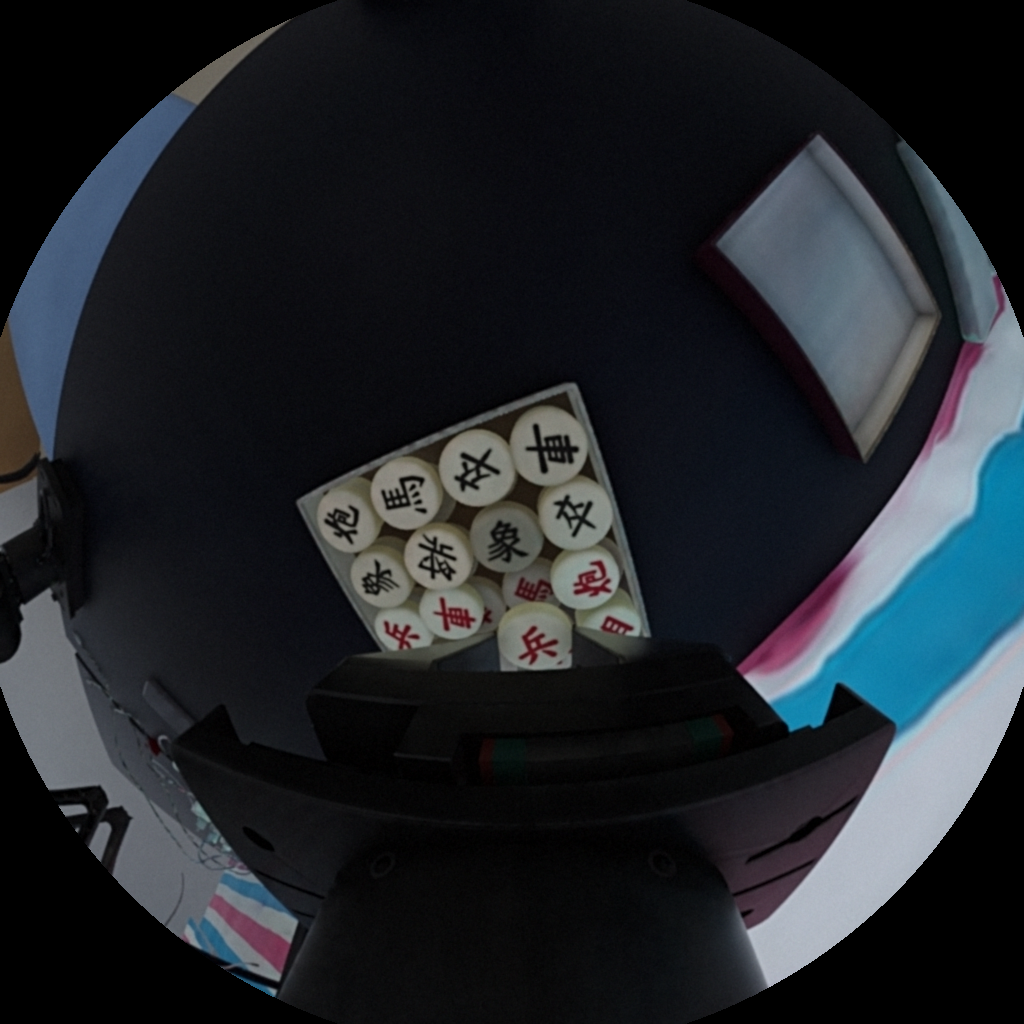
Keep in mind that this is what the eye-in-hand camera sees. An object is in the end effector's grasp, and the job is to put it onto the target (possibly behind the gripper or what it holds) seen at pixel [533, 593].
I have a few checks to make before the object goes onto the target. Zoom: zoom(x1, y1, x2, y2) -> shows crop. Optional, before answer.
zoom(470, 540, 620, 690)
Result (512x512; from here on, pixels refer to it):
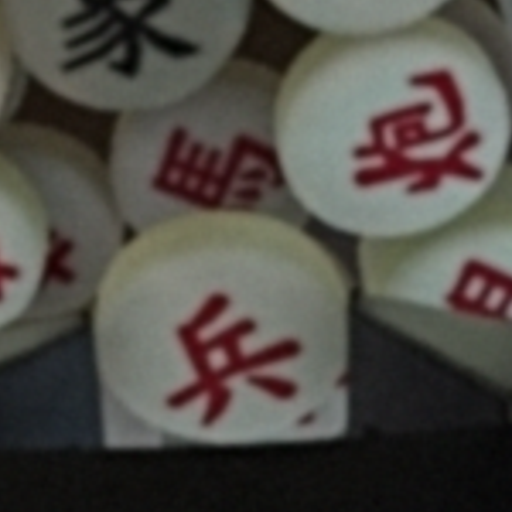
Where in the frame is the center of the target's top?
(218, 181)
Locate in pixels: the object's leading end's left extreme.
(100, 304)
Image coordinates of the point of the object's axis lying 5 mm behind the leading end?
(222, 331)
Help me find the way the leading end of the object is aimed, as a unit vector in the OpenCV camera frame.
[0.05, -0.34, 0.94]
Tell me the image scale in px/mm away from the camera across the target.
6.9
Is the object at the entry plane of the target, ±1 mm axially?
No
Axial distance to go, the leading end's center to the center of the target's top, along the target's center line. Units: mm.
21 mm
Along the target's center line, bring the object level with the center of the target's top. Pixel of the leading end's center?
(219, 200)
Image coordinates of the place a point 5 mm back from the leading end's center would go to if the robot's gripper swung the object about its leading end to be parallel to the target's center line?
(222, 331)
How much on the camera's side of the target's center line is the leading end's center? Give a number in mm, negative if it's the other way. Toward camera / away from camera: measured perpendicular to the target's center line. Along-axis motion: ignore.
-3
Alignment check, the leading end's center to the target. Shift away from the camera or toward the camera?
Toward
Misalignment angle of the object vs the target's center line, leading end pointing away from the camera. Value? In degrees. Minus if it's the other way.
0
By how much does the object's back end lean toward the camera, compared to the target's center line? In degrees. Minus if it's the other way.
0
